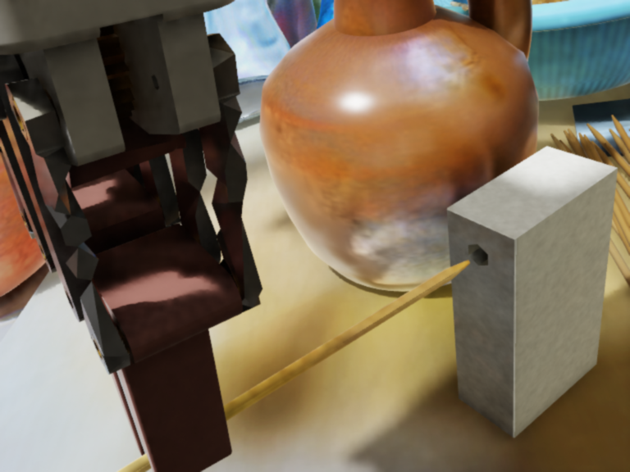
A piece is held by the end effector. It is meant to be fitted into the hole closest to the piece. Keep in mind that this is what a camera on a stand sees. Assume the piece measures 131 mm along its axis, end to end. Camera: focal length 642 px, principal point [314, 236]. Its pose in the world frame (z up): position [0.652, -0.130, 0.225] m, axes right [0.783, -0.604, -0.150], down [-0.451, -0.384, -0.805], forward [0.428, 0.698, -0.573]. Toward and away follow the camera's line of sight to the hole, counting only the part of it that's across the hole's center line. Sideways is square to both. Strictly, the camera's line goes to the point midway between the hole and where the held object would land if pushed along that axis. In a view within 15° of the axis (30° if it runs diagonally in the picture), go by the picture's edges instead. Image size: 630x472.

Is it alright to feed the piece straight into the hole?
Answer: Not yet. Swing the piece's tail end 2.3° toward the bottom of the picture and 2.9° nearer to the camera, pivoting on its leading end. Then slide it straight in.

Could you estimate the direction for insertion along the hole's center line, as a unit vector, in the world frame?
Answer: [1.00, 0.00, 0.00]

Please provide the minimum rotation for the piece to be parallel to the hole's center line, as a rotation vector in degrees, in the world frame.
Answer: [0, 1, 4]

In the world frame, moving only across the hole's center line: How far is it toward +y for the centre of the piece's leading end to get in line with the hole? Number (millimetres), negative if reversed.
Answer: +0.5
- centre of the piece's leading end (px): [468, 261]
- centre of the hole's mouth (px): [478, 255]
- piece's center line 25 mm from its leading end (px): [412, 296]
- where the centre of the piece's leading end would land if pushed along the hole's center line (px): [479, 254]
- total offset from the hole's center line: 0.8 mm
